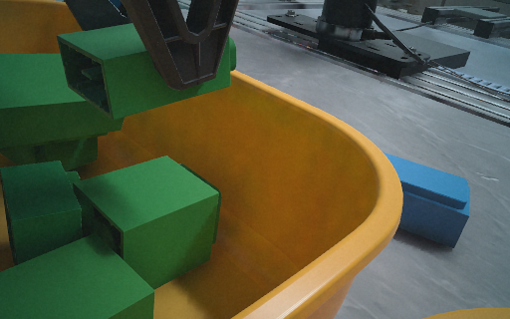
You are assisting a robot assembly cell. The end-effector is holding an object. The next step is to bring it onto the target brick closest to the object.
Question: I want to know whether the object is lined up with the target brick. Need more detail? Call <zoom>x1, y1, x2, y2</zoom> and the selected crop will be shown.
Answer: <zoom>40, 20, 300, 280</zoom>
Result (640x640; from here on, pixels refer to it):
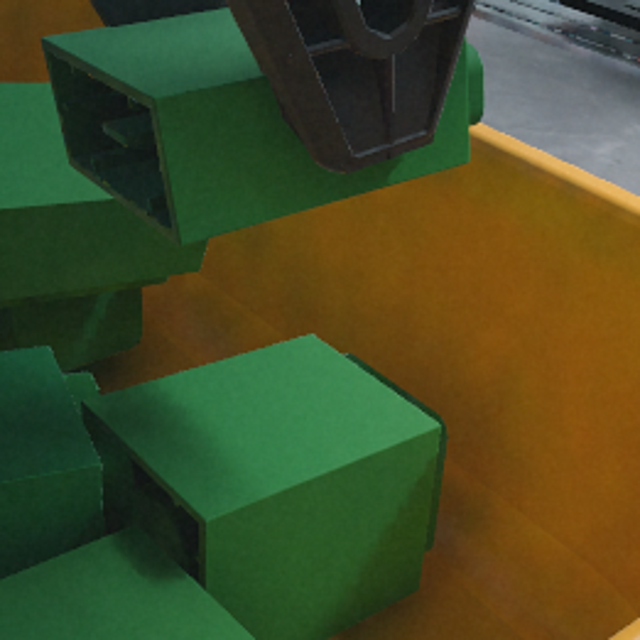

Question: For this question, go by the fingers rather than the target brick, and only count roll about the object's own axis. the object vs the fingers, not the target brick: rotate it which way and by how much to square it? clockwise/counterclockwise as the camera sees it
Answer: counterclockwise, 2°

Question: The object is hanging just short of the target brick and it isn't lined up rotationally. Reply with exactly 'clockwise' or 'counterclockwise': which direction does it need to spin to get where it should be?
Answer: counterclockwise

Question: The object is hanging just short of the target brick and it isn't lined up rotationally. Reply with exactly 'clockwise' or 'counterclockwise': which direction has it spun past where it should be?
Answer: clockwise

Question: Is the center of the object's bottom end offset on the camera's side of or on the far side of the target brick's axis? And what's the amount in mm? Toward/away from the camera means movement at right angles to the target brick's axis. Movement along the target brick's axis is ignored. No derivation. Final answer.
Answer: Camera's side, 0.3 mm

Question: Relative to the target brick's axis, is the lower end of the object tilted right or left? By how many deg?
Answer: Right, 9 degrees

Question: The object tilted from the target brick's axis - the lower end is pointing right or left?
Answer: Right

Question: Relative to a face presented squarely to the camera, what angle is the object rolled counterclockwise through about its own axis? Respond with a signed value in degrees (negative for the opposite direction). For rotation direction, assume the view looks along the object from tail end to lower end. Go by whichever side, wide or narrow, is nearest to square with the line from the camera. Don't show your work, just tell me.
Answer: 26

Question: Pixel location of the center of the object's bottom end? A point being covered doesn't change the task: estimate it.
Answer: (270, 165)

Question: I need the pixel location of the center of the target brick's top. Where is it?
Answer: (266, 412)

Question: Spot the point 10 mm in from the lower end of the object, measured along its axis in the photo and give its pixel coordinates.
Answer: (260, 85)

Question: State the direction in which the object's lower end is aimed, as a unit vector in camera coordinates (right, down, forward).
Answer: [0.00, 0.87, 0.50]

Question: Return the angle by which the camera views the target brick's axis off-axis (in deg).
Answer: 57 degrees

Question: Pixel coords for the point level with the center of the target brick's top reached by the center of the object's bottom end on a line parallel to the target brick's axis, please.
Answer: (261, 413)

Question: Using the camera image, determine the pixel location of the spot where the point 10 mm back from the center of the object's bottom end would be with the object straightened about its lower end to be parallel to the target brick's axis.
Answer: (273, 85)
